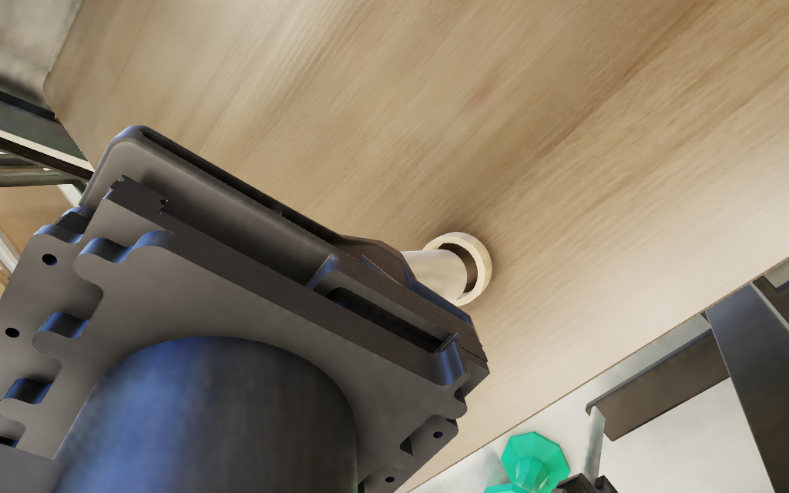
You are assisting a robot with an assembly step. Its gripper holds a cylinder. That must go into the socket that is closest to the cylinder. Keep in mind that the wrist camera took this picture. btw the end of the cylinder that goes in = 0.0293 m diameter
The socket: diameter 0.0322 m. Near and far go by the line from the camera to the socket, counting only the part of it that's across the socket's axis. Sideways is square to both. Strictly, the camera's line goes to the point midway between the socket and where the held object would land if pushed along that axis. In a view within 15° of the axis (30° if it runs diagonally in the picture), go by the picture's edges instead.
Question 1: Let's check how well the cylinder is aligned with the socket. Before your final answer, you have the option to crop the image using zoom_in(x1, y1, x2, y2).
zoom_in(400, 220, 500, 320)
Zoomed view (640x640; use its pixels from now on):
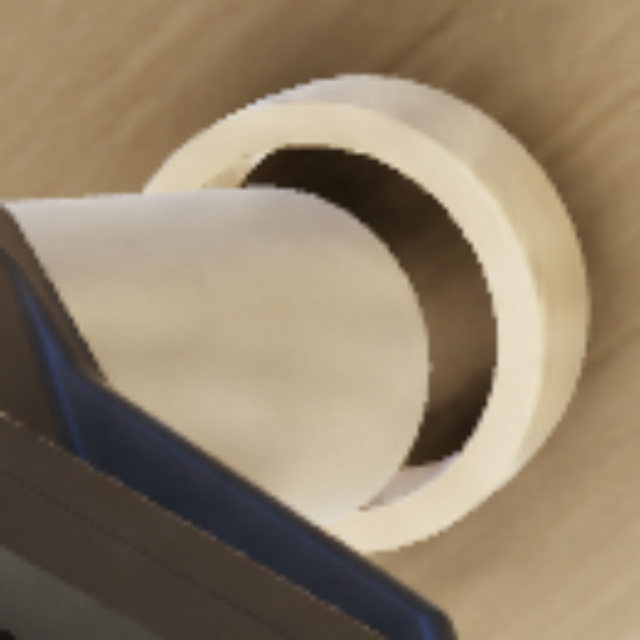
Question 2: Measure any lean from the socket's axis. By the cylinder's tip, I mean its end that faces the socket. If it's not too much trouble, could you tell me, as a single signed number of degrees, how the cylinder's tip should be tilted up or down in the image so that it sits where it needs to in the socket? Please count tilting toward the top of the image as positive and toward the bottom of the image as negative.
+8.2°
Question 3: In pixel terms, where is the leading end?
(268, 360)
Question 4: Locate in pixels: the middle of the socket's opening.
(318, 330)
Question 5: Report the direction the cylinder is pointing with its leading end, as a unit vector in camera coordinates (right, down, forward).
[0.48, -0.02, 0.88]
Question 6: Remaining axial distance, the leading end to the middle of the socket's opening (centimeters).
1.19 cm
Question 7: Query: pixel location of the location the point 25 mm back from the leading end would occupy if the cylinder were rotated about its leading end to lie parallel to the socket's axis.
(151, 433)
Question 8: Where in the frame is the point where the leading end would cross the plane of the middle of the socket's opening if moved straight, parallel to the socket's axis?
(317, 330)
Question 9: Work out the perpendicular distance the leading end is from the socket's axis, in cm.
0.02 cm
